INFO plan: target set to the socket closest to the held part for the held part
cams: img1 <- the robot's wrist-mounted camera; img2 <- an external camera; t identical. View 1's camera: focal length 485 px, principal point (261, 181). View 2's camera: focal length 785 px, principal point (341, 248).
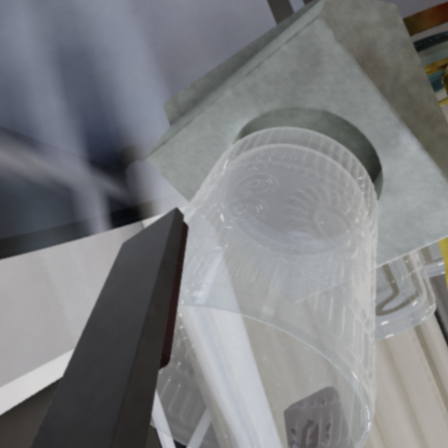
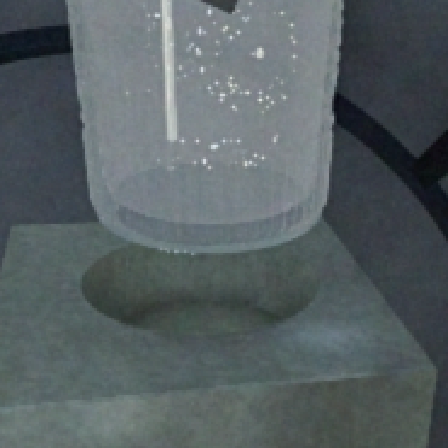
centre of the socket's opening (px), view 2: (203, 278)
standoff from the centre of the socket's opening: 20.9 mm
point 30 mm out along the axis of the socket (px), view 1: (290, 216)
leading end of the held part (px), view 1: (294, 194)
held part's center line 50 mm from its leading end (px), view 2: (210, 50)
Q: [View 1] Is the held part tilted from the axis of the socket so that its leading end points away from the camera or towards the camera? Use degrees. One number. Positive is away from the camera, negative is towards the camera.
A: -1
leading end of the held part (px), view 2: (211, 212)
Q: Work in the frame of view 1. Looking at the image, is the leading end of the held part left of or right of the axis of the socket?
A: left
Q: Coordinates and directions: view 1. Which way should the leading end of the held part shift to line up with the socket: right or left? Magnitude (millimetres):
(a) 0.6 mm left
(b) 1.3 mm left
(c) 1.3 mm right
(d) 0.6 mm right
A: c
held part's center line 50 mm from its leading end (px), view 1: (267, 278)
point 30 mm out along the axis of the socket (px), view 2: (203, 188)
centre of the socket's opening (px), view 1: (302, 177)
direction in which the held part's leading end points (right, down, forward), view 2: [-0.06, 0.92, 0.39]
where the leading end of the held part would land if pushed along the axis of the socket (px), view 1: (302, 169)
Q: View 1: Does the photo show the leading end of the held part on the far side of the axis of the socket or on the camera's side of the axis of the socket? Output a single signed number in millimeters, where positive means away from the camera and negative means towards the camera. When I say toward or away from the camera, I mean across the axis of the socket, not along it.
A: -4.6
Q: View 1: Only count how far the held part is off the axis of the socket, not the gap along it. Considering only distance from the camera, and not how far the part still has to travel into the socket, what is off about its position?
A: It is too close to the camera
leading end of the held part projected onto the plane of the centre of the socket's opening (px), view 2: (211, 272)
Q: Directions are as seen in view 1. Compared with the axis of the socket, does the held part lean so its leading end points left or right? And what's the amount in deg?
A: 0°
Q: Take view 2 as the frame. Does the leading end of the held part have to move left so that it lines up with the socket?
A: yes
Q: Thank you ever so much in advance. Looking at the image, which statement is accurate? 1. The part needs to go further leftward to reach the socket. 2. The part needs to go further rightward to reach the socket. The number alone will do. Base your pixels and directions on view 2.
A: 1
